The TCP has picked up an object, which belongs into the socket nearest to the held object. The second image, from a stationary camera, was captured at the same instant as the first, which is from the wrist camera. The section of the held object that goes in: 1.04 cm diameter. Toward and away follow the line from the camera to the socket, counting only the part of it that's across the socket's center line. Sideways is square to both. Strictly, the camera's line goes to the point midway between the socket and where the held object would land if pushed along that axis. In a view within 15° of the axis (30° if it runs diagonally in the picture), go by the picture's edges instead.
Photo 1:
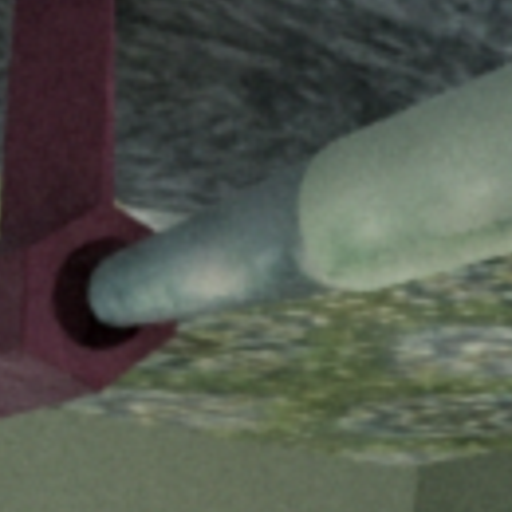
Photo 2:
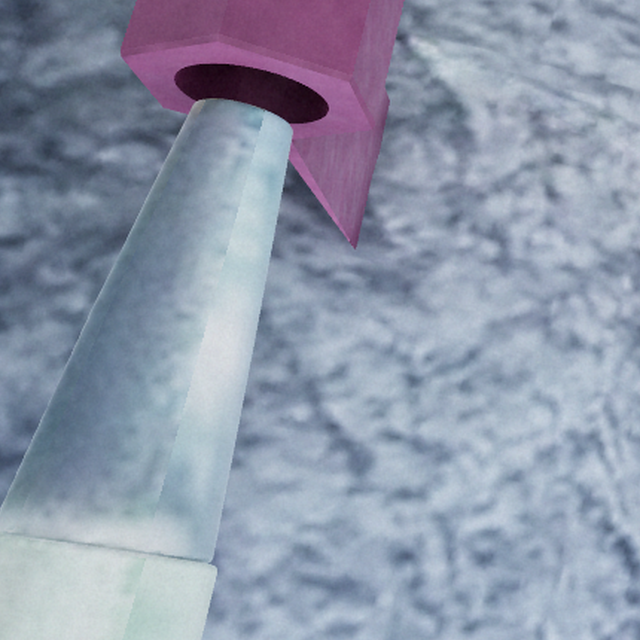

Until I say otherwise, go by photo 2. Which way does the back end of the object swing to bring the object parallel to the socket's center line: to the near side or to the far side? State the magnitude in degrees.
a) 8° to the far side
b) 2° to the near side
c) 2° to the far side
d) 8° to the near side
b
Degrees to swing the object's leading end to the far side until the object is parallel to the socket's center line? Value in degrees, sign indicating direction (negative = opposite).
2
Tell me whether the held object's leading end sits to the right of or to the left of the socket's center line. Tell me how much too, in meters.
Left, 0.0002 m
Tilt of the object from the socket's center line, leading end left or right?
Right
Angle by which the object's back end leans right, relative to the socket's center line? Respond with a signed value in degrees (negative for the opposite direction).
-4
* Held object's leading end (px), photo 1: x=118, y=290
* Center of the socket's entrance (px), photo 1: x=105, y=292
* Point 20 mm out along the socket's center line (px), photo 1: x=226, y=255
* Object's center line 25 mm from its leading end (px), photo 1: x=286, y=238
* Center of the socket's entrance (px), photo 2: x=253, y=95
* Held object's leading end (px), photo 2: x=245, y=116
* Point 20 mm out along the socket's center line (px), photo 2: x=190, y=321
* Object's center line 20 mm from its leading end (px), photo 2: x=163, y=345
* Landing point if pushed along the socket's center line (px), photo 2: x=251, y=94
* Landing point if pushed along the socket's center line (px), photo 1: x=106, y=294
